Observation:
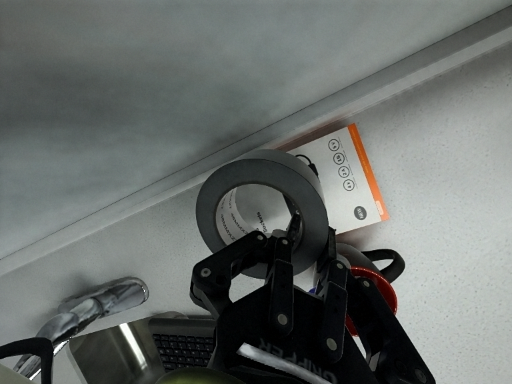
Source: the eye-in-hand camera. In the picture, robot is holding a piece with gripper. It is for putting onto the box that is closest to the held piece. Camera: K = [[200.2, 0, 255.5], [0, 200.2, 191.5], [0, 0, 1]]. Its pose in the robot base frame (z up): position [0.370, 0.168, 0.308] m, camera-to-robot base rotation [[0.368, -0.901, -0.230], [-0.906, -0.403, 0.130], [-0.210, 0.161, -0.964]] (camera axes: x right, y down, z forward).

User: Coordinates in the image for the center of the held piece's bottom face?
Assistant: [268, 202]

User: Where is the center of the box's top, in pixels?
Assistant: [296, 198]

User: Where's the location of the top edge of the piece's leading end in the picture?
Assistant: [266, 148]

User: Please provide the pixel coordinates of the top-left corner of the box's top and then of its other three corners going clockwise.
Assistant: [215, 181], [355, 122], [390, 219], [249, 260]

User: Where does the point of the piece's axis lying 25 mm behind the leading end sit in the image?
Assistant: [263, 212]

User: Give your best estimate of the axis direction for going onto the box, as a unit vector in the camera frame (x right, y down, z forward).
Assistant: [0.21, -0.16, 0.96]

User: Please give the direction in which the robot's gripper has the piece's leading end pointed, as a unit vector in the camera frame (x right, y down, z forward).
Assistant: [0.25, -0.35, 0.91]

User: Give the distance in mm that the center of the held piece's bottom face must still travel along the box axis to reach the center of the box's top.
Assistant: Hard to tell when looking along the axis: probably 45 to 73 mm. A side view would settle it.

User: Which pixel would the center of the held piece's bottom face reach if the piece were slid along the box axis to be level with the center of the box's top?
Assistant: [274, 194]

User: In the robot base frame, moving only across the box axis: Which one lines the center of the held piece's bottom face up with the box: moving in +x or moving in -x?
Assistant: +x

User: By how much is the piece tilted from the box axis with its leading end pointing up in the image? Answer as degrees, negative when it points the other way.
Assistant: 11

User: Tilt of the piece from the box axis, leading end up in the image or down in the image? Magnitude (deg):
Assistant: 11 degrees up

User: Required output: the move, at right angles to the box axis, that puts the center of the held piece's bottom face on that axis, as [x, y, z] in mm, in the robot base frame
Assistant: [6.5, -29.3, 0.0]

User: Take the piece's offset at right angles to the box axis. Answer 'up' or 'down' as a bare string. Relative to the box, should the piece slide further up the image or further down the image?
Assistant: down

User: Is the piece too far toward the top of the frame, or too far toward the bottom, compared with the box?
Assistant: Too far toward the top

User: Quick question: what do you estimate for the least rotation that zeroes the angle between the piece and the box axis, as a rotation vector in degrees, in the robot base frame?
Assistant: [-2, 11, 0]
